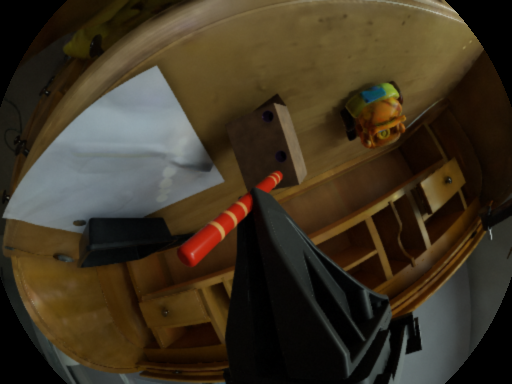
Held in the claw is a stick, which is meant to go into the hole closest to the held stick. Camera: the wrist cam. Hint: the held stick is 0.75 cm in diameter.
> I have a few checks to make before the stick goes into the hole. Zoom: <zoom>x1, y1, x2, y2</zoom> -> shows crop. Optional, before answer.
<zoom>260, 120, 360, 220</zoom>
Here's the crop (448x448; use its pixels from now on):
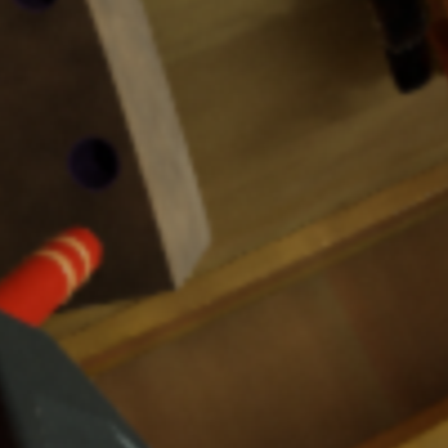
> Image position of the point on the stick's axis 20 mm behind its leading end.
(29, 293)
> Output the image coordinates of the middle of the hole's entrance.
(93, 163)
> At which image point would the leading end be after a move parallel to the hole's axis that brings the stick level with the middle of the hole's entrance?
(118, 216)
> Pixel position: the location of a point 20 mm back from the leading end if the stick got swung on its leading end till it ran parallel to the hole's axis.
(27, 292)
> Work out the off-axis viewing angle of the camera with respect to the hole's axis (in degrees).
21°
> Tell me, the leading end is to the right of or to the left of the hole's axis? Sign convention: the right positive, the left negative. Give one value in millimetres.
5
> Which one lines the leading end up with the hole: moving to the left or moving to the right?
Left
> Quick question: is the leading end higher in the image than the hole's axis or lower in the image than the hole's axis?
Lower
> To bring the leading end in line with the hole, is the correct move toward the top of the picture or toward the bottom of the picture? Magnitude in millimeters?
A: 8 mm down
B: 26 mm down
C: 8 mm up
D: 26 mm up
C
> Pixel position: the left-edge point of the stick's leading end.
(56, 245)
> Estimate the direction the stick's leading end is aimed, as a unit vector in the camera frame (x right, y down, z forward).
[0.41, -0.35, 0.84]
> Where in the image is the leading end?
(79, 248)
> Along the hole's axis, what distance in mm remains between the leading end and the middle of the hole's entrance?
20 mm
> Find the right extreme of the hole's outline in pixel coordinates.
(118, 166)
